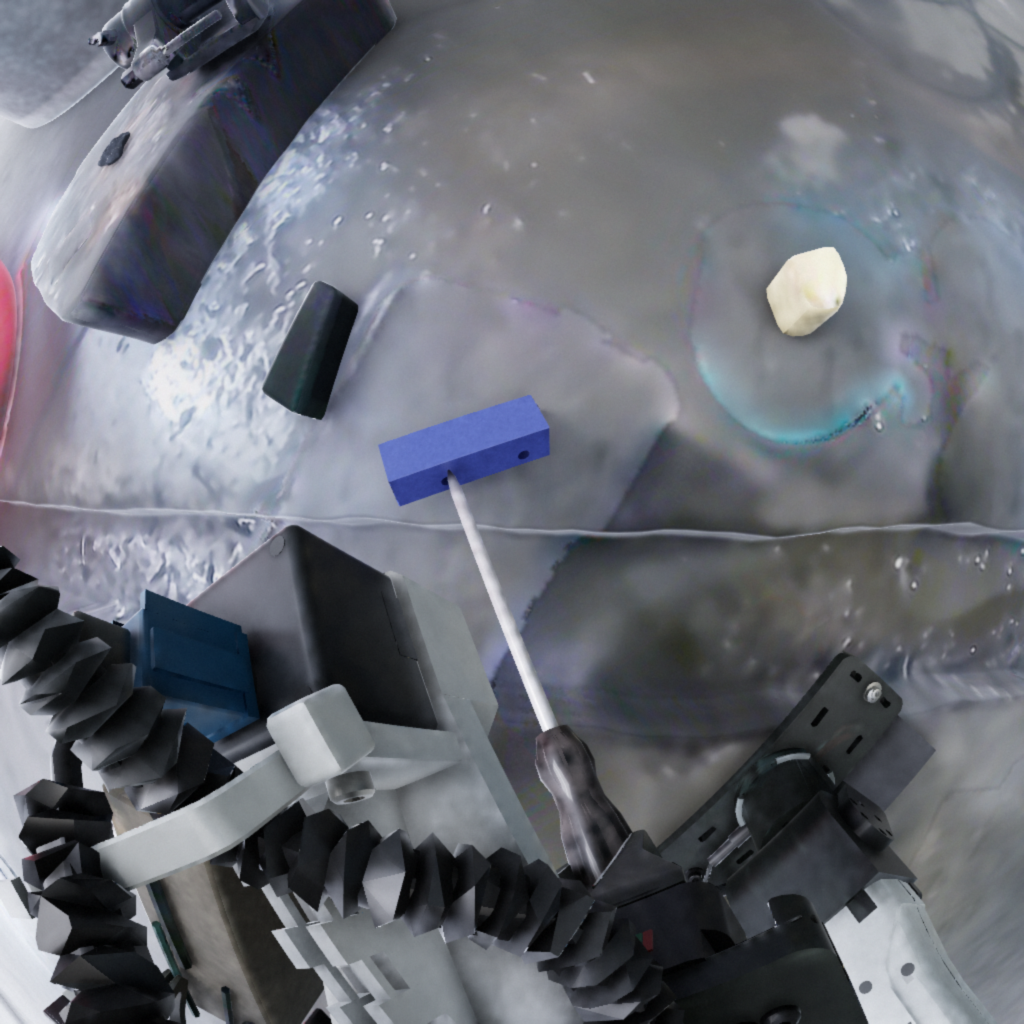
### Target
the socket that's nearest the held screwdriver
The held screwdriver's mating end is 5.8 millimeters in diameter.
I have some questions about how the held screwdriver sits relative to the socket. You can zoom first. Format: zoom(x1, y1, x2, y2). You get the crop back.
zoom(410, 420, 510, 520)
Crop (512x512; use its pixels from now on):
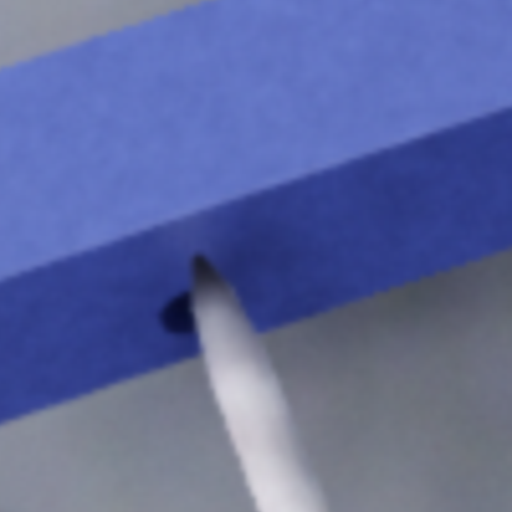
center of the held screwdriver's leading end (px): (198, 259)
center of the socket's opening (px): (191, 312)
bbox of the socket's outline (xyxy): [159, 289, 223, 334]
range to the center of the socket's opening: 26.8 cm
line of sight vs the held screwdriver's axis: 43°
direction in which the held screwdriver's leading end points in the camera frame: [-0.33, -0.69, 0.65]
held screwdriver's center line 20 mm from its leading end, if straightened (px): (258, 414)
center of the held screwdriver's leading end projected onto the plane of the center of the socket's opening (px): (195, 253)
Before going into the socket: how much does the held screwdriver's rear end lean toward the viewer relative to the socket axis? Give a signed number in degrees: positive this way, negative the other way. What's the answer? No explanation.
9
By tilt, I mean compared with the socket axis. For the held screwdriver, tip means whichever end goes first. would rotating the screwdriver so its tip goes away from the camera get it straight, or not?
no
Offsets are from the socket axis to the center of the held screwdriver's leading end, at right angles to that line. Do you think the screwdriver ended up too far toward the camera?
Yes
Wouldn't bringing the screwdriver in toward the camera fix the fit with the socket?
No
